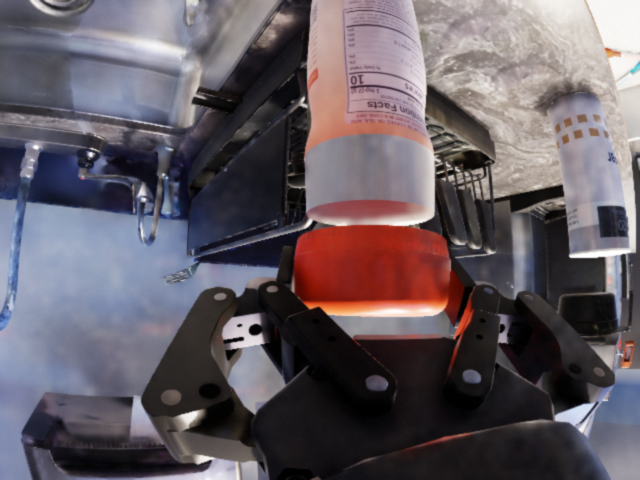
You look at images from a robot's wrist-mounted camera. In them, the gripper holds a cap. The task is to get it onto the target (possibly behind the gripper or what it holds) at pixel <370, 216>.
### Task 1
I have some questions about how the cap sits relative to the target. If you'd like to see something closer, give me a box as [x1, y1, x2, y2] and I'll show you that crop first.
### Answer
[250, 110, 500, 360]
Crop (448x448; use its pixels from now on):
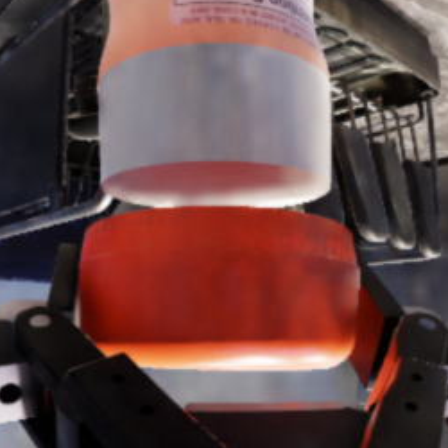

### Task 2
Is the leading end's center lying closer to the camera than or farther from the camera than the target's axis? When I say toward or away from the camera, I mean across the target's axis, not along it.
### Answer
closer

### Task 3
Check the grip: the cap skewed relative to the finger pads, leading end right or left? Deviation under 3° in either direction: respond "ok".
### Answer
ok

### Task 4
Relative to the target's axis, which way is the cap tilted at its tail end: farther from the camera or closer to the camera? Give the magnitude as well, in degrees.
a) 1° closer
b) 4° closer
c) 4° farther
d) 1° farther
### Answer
b

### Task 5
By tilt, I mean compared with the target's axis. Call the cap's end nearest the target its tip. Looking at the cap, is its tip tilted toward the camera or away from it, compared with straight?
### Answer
away
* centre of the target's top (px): [215, 191]
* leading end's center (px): [218, 239]
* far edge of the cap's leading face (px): [218, 261]
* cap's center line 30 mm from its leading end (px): [216, 351]
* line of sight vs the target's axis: 78°
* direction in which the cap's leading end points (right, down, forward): [0.04, -0.98, 0.21]
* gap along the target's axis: 15.2 mm
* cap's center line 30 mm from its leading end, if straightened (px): [216, 350]
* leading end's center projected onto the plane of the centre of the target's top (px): [218, 184]
